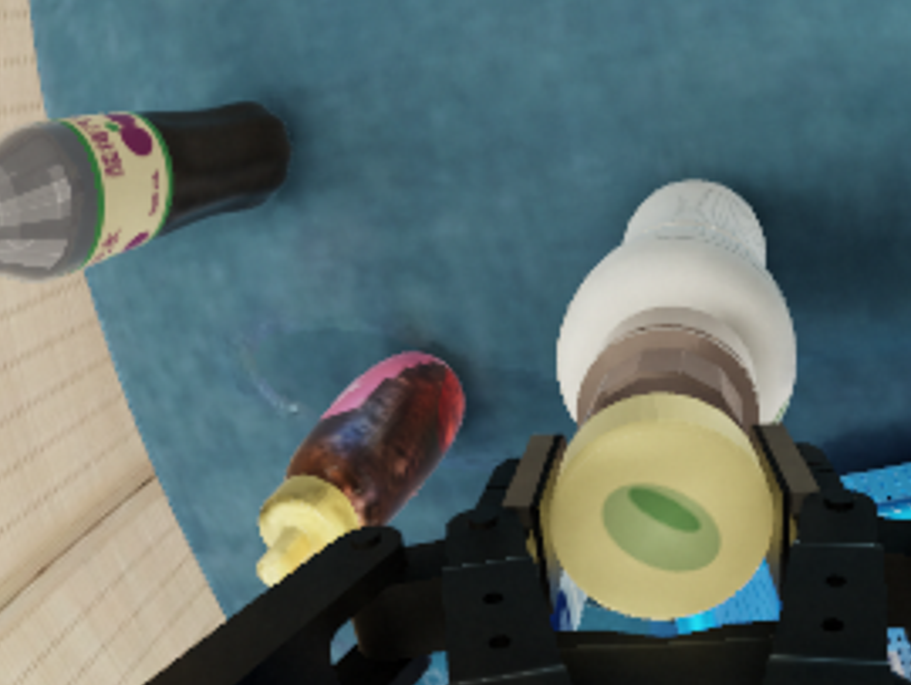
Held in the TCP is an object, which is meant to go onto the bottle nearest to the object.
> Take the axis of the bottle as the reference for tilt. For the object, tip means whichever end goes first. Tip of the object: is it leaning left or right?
Left.
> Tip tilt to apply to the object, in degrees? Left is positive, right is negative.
-5°
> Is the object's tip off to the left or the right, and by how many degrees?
The left, 5°
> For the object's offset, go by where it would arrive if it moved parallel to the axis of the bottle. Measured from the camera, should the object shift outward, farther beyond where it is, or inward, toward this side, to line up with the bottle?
Inward
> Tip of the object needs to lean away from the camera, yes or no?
No
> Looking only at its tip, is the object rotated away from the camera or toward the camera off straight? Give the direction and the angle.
Away from the camera, 7°
